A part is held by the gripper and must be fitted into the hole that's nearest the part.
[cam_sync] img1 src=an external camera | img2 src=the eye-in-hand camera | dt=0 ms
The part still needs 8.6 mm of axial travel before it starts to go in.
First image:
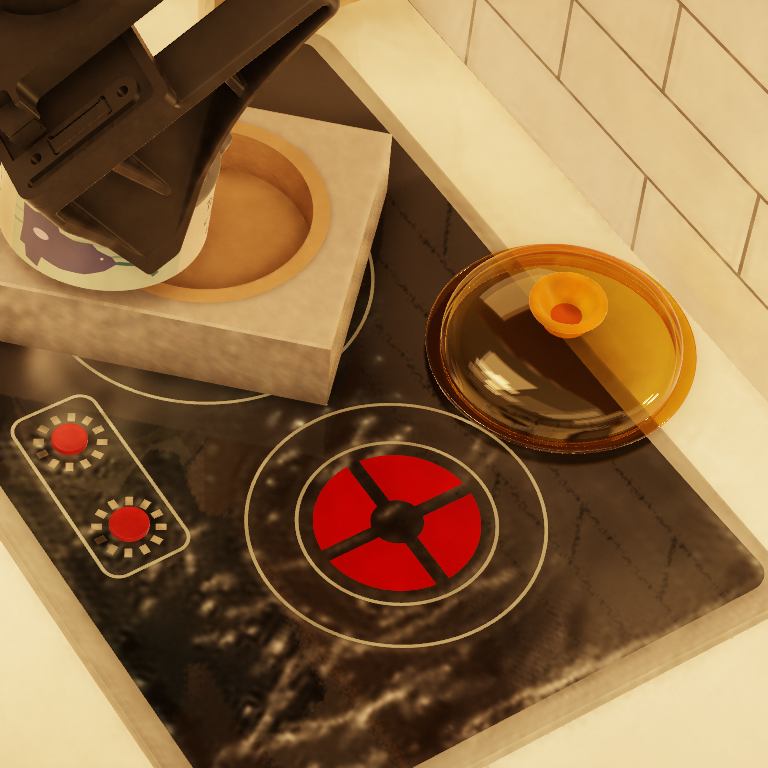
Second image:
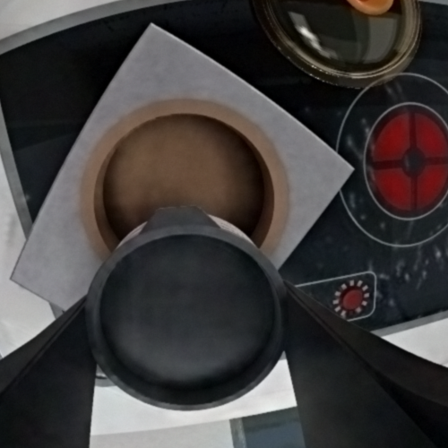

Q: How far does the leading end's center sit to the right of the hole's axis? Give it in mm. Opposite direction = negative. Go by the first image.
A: -31.4

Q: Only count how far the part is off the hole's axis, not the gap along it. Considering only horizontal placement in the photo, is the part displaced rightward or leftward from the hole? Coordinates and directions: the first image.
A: It's displaced leftward.
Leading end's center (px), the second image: x=186, y=296
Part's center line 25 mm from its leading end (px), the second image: x=187, y=324

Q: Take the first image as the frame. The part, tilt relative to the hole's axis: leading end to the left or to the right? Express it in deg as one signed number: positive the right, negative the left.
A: -6

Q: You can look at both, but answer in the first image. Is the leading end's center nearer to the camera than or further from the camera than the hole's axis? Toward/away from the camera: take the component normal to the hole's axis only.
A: Nearer
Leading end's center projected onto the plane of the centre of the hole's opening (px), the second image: x=186, y=286
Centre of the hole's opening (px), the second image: x=184, y=205
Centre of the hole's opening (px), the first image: x=204, y=207
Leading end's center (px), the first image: x=103, y=215

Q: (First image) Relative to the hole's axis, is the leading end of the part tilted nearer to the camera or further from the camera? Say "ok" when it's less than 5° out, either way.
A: ok
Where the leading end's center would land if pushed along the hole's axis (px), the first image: x=103, y=234
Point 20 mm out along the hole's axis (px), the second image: x=185, y=220

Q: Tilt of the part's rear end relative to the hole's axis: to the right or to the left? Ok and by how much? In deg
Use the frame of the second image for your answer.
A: 0°
